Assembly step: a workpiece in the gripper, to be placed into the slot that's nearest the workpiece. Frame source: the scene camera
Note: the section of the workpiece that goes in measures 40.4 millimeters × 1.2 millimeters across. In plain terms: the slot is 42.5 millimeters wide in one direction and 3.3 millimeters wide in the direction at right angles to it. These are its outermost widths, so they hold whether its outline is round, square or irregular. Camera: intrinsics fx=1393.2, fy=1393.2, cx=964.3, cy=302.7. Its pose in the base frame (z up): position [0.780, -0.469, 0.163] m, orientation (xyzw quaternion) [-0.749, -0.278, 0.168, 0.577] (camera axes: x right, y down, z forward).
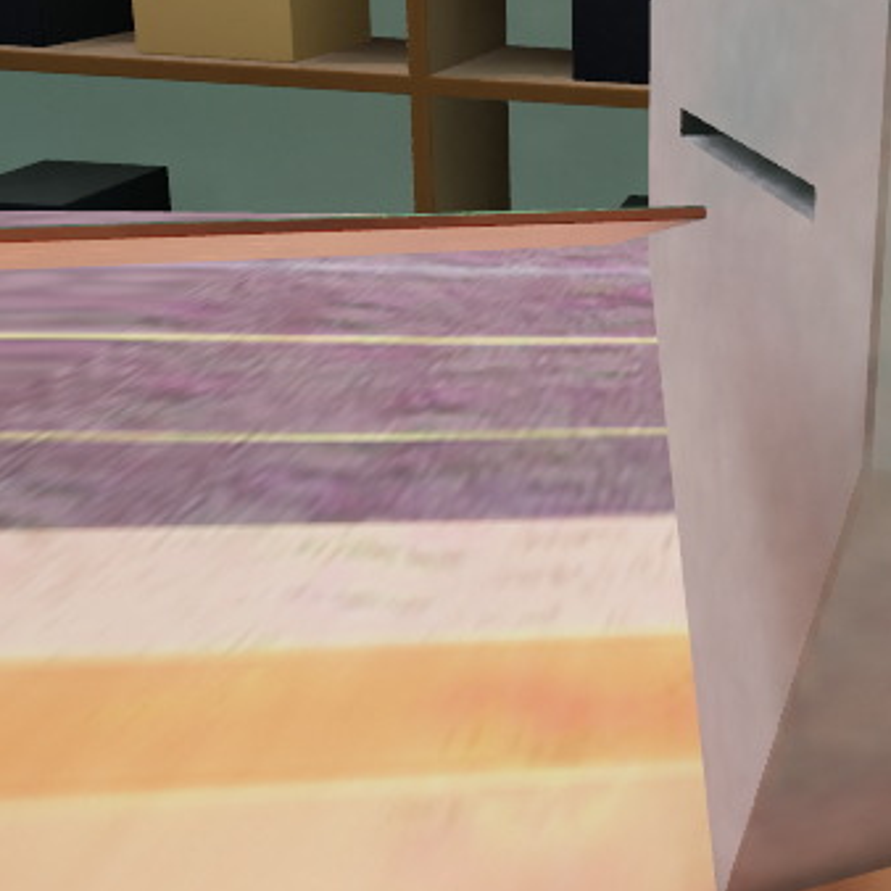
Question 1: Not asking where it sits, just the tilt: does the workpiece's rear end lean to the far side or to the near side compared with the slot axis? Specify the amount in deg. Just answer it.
Far side, 1.5°
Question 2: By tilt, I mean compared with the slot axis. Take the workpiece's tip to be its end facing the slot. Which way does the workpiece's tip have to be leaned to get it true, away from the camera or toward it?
Away
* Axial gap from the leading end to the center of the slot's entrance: 10.0 mm
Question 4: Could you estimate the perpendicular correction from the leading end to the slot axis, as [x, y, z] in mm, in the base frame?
[-3.1, 1.4, 6.1]
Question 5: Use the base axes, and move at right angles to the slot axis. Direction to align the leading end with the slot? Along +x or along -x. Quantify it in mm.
-x, 3.1 mm
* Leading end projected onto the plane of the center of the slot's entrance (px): (749, 223)
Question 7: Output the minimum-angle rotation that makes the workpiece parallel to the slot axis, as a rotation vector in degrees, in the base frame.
[0, 0, 2]
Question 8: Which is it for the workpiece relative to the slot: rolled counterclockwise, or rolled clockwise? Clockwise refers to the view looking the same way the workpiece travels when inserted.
Counterclockwise
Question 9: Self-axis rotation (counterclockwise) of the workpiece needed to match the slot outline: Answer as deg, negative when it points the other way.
-17.9
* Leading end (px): (652, 227)
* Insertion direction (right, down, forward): [0.89, -0.07, 0.46]
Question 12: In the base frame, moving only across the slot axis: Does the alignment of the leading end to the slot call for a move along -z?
No
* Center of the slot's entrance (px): (739, 158)
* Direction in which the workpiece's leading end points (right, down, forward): [0.90, -0.06, 0.44]
